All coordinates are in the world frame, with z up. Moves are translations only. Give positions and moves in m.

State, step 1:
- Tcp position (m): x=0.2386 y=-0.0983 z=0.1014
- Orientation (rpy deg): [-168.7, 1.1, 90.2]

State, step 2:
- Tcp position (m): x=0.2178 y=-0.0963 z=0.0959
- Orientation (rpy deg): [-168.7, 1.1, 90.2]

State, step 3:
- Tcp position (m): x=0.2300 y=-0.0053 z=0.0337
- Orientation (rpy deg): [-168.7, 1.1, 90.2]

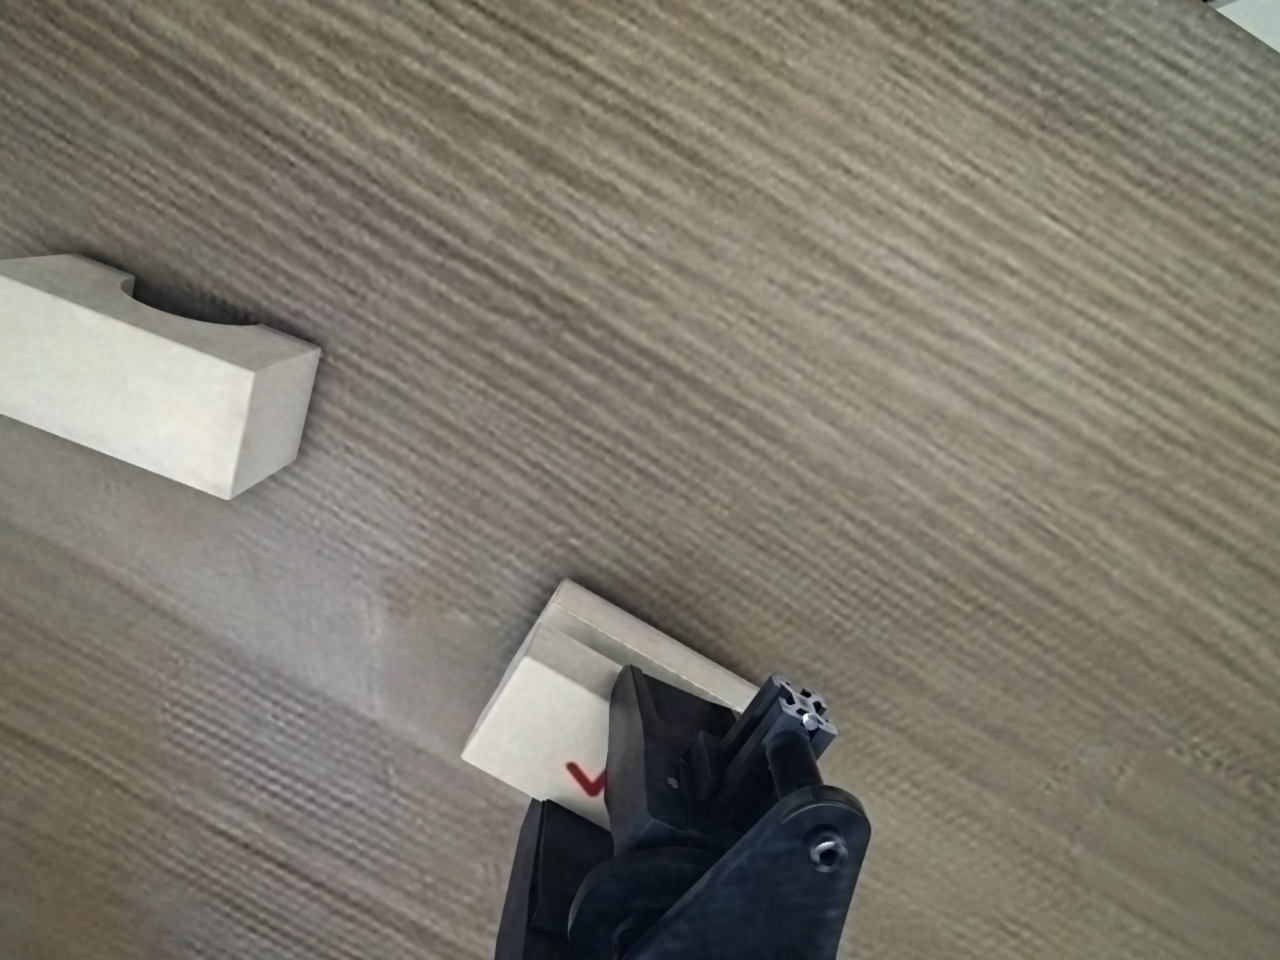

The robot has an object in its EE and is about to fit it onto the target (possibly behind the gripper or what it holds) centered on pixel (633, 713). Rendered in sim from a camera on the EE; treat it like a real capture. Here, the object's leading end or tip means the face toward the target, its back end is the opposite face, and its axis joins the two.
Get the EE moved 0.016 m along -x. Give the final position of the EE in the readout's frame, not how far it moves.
x=0.2140 y=-0.0053 z=0.0337
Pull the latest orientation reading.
[-168.7, 1.1, 90.2]
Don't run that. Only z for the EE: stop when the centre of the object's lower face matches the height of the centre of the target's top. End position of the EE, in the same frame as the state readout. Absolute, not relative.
x=0.2300 y=-0.0053 z=0.0210
